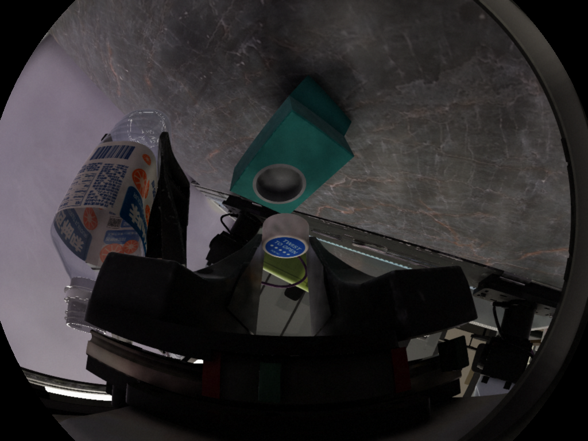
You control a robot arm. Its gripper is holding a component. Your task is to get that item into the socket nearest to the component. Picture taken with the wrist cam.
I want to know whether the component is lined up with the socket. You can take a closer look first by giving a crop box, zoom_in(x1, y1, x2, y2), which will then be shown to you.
zoom_in(220, 150, 350, 280)
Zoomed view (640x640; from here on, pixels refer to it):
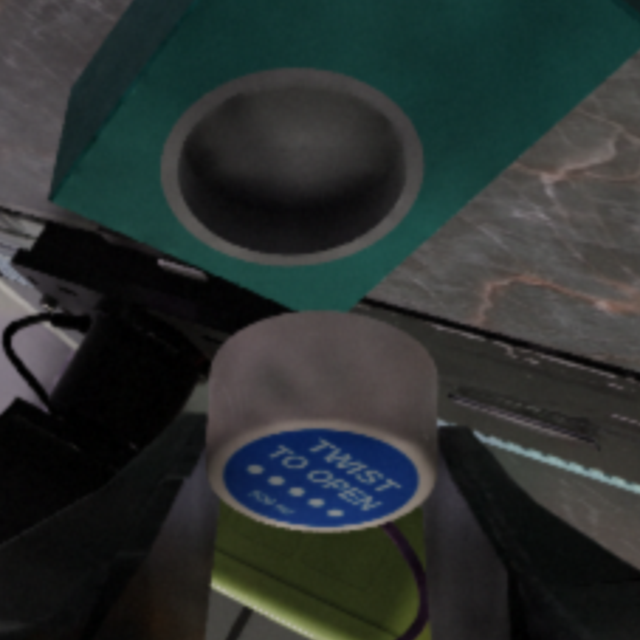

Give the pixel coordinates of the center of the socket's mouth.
[292, 175]

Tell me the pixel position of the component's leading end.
[323, 381]

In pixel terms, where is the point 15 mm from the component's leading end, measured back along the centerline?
[321, 477]

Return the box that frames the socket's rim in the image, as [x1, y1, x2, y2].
[177, 82, 406, 255]

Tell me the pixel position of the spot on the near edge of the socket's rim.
[287, 82]

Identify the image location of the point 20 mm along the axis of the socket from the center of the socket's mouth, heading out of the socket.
[297, 274]

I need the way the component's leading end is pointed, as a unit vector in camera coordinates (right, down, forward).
[0.00, -0.80, 0.60]

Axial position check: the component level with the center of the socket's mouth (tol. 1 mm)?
No

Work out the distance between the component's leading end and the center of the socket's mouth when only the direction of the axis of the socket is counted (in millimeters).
30 mm

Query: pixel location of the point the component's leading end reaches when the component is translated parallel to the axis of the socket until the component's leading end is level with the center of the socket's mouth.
[313, 227]

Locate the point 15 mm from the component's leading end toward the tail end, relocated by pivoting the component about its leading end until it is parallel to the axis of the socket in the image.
[330, 475]

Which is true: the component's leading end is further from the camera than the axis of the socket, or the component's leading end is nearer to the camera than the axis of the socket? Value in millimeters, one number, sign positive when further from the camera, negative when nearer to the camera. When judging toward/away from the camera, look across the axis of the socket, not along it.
11

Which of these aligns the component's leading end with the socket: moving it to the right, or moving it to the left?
Left

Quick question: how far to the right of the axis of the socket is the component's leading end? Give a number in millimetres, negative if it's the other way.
3

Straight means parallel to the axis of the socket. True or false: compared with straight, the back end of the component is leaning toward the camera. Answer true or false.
false

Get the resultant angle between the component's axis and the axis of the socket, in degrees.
5 degrees
